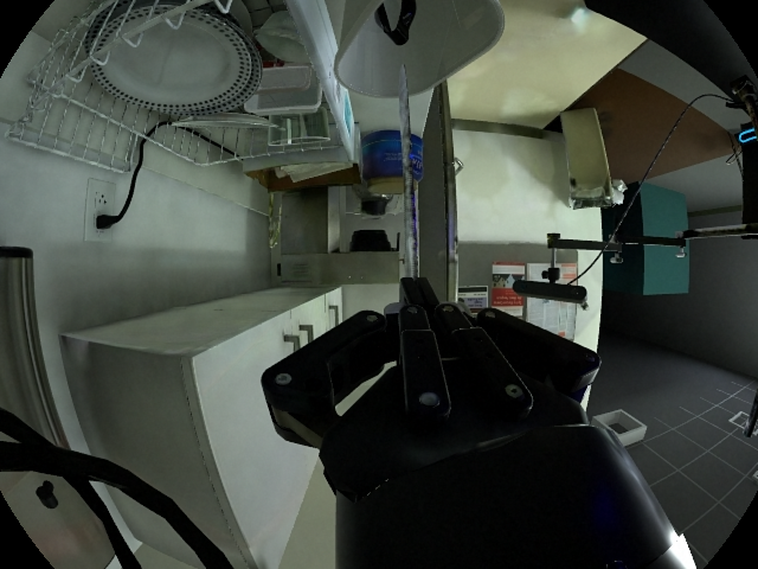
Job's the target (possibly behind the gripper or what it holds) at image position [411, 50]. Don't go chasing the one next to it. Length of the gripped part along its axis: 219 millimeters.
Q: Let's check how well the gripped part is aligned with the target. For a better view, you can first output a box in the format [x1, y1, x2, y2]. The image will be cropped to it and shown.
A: [290, 0, 580, 290]
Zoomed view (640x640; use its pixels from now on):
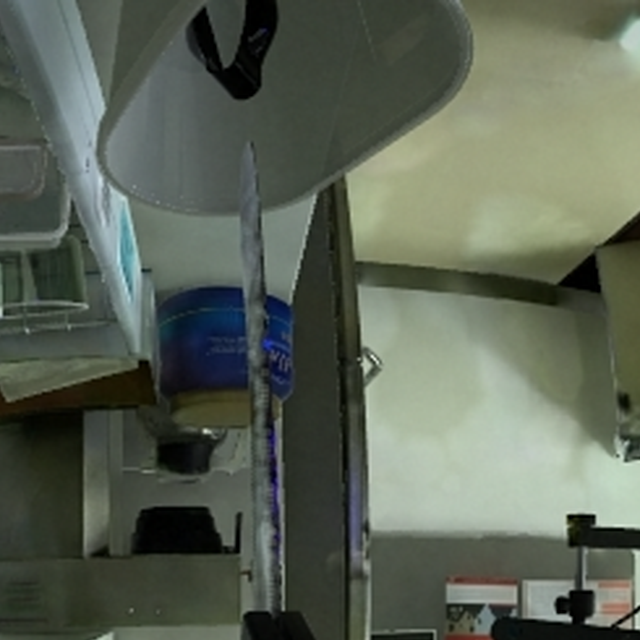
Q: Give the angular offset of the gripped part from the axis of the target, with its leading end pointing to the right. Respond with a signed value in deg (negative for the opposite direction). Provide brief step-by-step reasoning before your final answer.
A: Leading end at (247, 144)
50 mm back along its center line: (253, 230)
If it were straight, that would be at (252, 248)
The difference has a component of 2.3 px to the right
At about 2.82 px/mm, that's 2.3 / 2.82 = 0.8 mm
Its tail end leans asin(0.8 / 50) = 1° that way, so its leading end points to the left
Answer: -1
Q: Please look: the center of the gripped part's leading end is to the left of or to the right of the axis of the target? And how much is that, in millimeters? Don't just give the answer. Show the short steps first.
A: Leading end at (247, 144), target at (267, 111)
Gap along the axis ≈ 0.8 mm
Pushed straight in, it lands at (247, 143)
Its miss has a component of 22.8 px to the left
Scale that way ≈ 2.66 px/mm
Offset = 22.8 / 2.66 = 8.6 mm
Answer: Left, 8.6 mm
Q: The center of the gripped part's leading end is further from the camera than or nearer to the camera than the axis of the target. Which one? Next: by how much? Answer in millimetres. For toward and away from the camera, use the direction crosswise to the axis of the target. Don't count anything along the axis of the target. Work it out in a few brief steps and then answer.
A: Leading end at (247, 144), target at (267, 111)
Gap along the axis ≈ 0.8 mm
Pushed straight in, it lands at (247, 143)
Its miss has a component of 31.3 px further from the camera
Scale that way ≈ 1.55 px/mm
Offset = 31.3 / 1.55 = 20.2 mm
Answer: Further, 20.2 mm
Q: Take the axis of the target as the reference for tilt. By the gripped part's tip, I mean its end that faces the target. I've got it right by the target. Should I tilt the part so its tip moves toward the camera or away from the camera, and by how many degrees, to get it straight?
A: Tip toward the camera, 13°
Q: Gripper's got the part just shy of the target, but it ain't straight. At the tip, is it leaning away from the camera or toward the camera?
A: Away
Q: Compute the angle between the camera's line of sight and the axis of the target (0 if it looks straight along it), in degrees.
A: 49°
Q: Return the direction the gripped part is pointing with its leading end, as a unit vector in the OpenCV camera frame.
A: [0.00, -0.99, 0.16]
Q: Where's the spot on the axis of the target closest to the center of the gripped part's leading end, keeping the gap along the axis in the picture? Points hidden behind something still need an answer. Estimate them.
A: (268, 112)
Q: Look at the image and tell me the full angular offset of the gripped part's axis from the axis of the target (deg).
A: 13°
